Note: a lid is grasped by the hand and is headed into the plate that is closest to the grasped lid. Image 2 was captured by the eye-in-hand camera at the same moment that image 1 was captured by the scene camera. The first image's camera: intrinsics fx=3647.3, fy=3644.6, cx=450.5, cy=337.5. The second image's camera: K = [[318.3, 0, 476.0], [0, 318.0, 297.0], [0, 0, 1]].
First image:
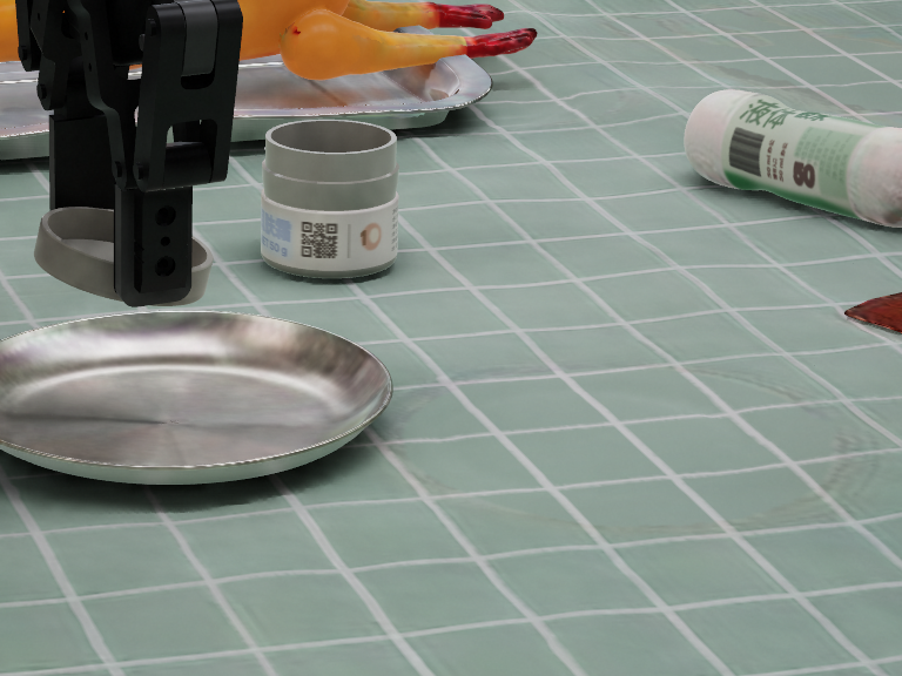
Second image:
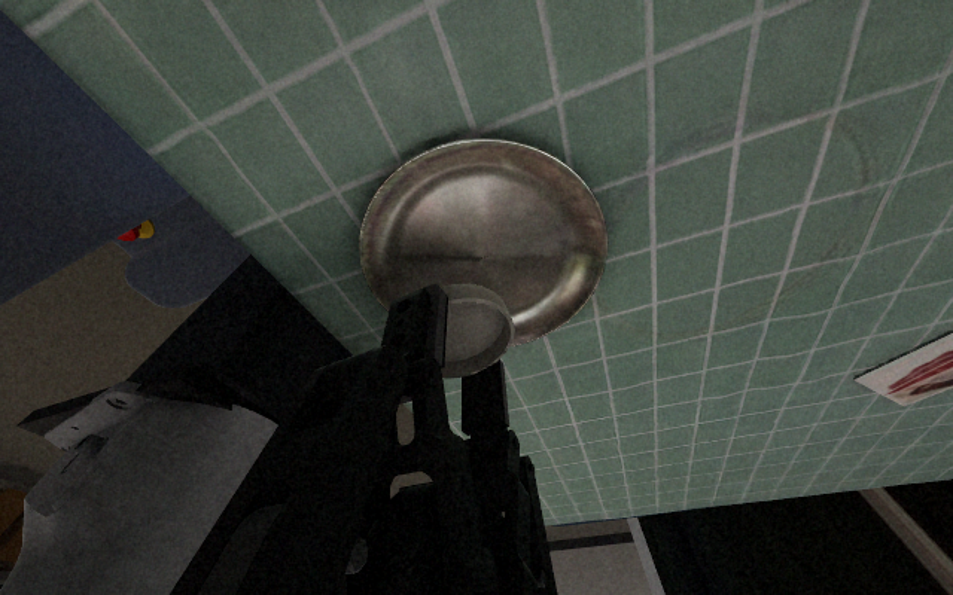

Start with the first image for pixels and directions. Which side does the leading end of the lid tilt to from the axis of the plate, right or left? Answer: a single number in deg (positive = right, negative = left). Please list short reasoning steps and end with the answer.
Leading end at (119, 273)
10 mm back along its center line: (126, 243)
If it were straight, that would be at (119, 242)
The difference has a component of 7.3 px right
At about 3.33 px/mm, that's 7.3 / 3.33 = 2.2 mm
Its back end leans asin(2.2 / 10) = 13° that way, so its leading end points left
Answer: -13
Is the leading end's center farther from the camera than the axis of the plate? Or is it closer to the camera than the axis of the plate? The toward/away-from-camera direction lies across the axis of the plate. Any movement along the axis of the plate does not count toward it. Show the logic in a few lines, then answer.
The first image: leading end at (119, 273), plate at (165, 388)
The second image: leading end at (456, 326), plate at (481, 271)
Let g be the gap along the axis, d the offset away from the first image's camera, and s the offset to the right in the first image
s ≈ -14.0 mm
In the first image it looks 34.5 mm out along the axis: 0.94 g + 0.33 d = 34.5
In the second image it looks 26.8 mm out along the axis: 0.58 g - 0.81 d - 0.07 s = 26.8
Solving: g = 38.3 mm, d = -4.5 mm
Answer: closer
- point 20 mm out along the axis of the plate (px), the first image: (165, 326)
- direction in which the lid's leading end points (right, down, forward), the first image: [-0.25, 0.92, 0.30]
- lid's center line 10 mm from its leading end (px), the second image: (460, 340)
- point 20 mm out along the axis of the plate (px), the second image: (482, 292)
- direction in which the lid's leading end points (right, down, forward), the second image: [-0.23, -0.62, 0.75]
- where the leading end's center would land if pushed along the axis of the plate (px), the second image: (459, 279)
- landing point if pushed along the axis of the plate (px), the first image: (119, 393)
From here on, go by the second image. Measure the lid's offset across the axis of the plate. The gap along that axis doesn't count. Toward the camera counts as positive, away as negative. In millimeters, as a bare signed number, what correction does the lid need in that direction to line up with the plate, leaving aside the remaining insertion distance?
6.6
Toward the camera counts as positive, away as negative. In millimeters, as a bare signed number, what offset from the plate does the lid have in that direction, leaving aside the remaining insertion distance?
-6.6
